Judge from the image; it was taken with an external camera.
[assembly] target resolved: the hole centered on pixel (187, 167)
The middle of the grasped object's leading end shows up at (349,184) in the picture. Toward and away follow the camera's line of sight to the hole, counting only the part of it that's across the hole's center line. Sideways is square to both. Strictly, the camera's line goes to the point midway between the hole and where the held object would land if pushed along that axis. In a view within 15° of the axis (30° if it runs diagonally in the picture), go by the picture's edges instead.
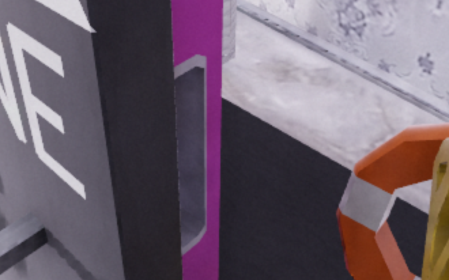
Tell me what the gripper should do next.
Tilt the grasped object's rear end 3.3° toward the bottom of the picture and 7.4° to the near side, pivoting on its leading end. Twist it 20.3° counterclockwise, as seen from its rear end. Move the grasped object 14.7 mm toward the bottom of the picture and 21.9 mm to the near side. Then guide it straight in.

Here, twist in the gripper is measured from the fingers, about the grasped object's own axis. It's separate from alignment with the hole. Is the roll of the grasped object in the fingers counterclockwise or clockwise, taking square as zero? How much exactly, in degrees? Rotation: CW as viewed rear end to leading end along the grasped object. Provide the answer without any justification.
Clockwise, 19.8°
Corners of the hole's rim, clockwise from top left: (164,84), (204,61), (205,229), (173,255)
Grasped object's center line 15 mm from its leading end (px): (419,220)
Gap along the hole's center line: 23.3 mm
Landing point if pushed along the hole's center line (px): (263,135)
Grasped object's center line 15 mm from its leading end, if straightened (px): (416,223)
